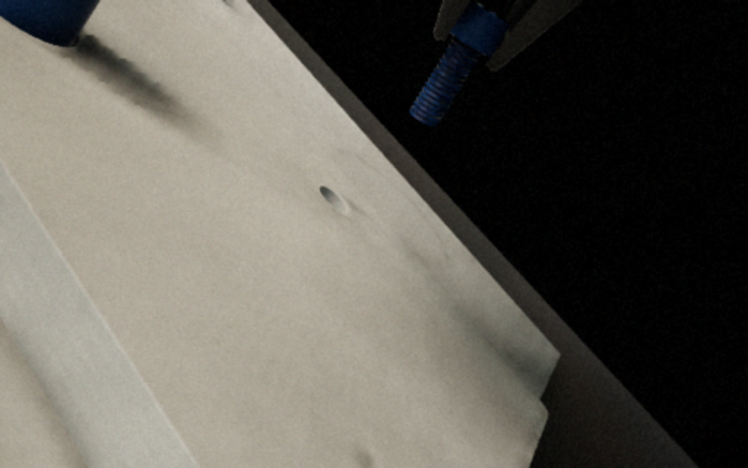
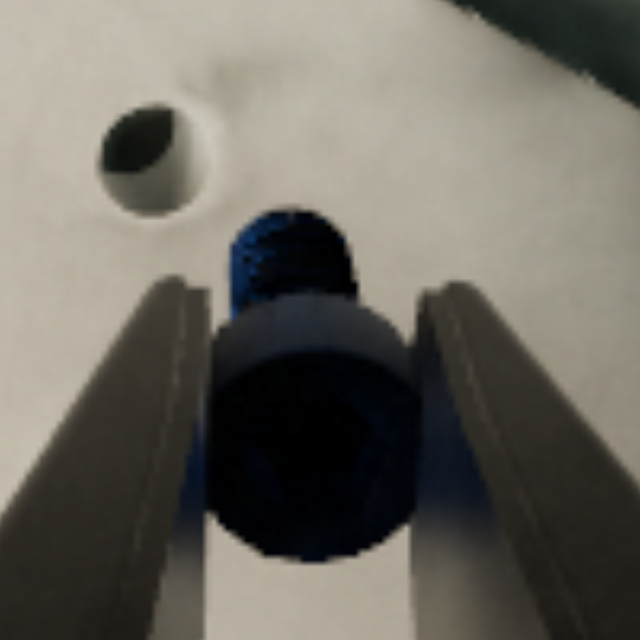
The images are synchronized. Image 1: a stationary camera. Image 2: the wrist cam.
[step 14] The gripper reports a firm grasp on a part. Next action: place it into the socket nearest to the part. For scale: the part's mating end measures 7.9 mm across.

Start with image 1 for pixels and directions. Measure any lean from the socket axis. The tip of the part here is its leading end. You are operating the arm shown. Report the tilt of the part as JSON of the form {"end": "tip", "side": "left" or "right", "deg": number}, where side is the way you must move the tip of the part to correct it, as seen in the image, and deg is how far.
{"end": "tip", "side": "left", "deg": 12}
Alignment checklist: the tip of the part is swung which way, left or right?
right
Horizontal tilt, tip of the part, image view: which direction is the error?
Right
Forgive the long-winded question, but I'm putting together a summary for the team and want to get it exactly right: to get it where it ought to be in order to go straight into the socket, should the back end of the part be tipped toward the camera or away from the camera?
Away
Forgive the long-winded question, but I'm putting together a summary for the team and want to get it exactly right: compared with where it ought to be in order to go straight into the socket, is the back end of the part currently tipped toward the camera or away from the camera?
Toward
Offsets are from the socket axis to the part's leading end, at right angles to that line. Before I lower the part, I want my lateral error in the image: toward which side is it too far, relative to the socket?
The right.
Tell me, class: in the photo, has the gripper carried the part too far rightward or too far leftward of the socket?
It has carried it too far rightward.
